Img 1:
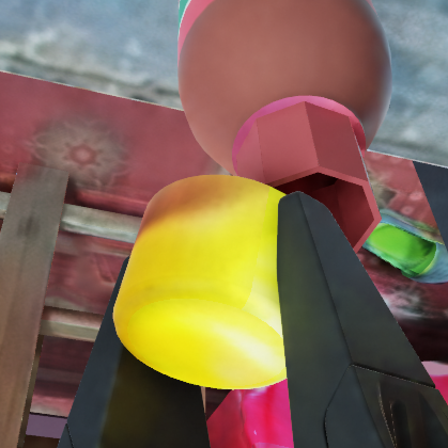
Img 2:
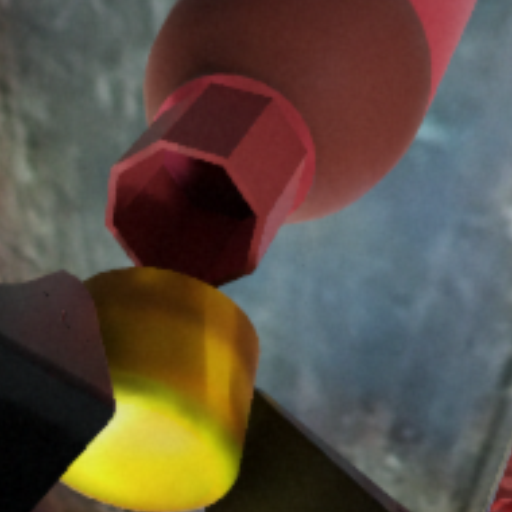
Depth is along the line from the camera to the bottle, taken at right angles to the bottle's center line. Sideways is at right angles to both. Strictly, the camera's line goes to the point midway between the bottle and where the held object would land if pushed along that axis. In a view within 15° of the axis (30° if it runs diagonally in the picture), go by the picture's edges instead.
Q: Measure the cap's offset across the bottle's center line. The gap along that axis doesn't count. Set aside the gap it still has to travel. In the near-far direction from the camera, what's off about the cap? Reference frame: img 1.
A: It's too near the camera.
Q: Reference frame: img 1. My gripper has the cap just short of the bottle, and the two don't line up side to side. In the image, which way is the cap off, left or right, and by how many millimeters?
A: Left, 16 mm
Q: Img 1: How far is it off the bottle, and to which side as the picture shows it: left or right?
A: 16 mm to the left
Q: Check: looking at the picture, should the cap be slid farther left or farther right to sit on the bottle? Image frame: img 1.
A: Farther right
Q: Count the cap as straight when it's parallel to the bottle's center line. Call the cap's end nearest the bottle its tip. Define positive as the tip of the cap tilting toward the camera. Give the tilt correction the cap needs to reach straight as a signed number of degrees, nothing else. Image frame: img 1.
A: -6
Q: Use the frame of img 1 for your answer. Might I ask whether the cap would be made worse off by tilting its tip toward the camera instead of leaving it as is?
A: Yes
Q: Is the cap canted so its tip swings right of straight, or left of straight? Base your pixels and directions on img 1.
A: Right
